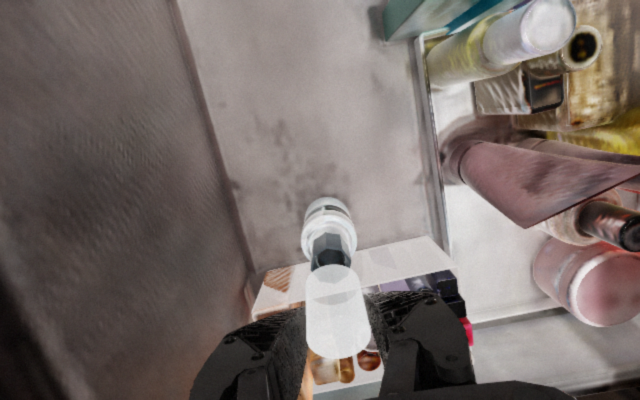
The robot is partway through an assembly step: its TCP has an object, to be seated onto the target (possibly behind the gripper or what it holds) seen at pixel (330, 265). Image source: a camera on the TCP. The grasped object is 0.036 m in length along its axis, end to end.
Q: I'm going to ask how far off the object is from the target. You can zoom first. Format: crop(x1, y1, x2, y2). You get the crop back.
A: crop(280, 240, 420, 380)
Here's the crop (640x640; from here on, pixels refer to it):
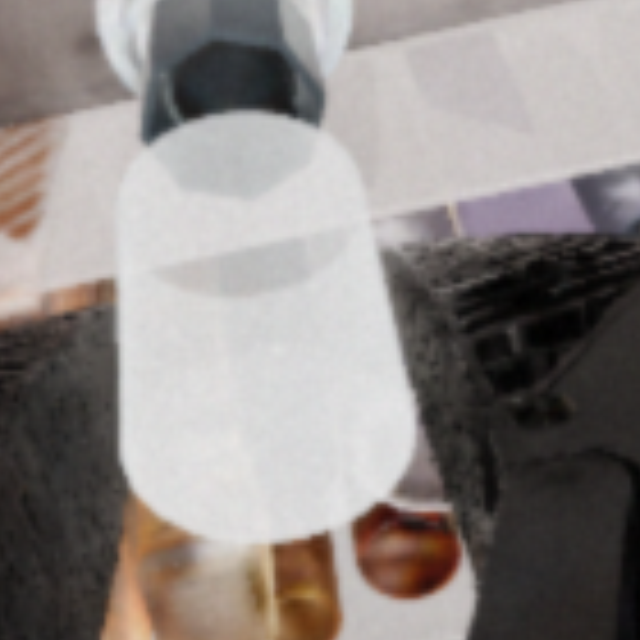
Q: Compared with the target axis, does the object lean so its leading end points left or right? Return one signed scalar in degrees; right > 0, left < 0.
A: -2
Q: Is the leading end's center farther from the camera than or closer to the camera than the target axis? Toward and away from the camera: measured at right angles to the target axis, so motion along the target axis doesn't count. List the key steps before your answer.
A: Leading end at (240, 208), target at (231, 116)
Gap along the axis ≈ 16.6 mm
Pushed straight on, it lands at (235, 146)
Its miss has a component of 30.6 px farther from the camera
Scale that way ≈ 6.75 px/mm
Offset = 30.6 / 6.75 = 4.5 mm
Answer: Farther
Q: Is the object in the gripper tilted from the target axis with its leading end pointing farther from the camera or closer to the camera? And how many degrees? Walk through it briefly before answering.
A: Leading end at (240, 208)
30 mm back along its center line: (264, 406)
If it were straight, that would be at (250, 351)
The difference has a component of 61.6 px farther from the camera
At about 8.17 px/mm, that's 61.6 / 8.17 = 7.5 mm
Its rear end leans asin(7.5 / 30) = 14° that way, so its leading end points closer to the camera
Answer: 14° closer
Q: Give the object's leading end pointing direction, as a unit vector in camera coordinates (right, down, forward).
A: [-0.05, -0.48, 0.87]
